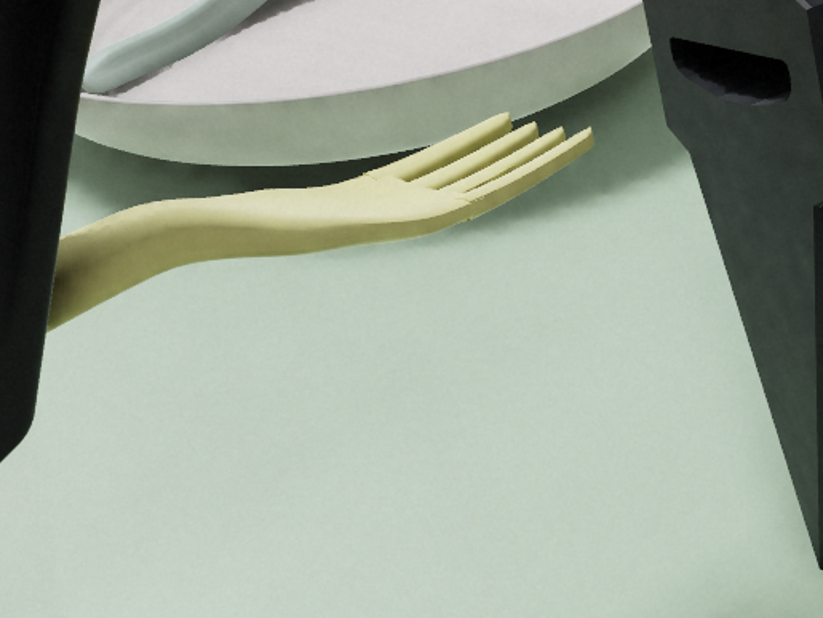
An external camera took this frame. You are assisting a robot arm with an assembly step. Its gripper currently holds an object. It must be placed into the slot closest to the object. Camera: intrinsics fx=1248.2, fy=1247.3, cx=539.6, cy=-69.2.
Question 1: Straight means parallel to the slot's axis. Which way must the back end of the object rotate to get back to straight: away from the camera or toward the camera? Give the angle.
Away from the camera, 12°

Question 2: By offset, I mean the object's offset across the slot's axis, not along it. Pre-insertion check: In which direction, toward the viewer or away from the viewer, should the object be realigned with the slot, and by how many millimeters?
Toward the viewer, 14 mm

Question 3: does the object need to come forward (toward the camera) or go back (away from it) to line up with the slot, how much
forward, 14 mm

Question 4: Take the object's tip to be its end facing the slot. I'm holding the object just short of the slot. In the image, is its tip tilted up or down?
Up

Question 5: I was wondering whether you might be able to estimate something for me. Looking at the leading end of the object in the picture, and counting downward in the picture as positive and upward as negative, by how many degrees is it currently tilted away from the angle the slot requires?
-8°

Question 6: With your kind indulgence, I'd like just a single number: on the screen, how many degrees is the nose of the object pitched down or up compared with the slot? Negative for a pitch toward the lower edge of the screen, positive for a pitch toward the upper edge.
+8°
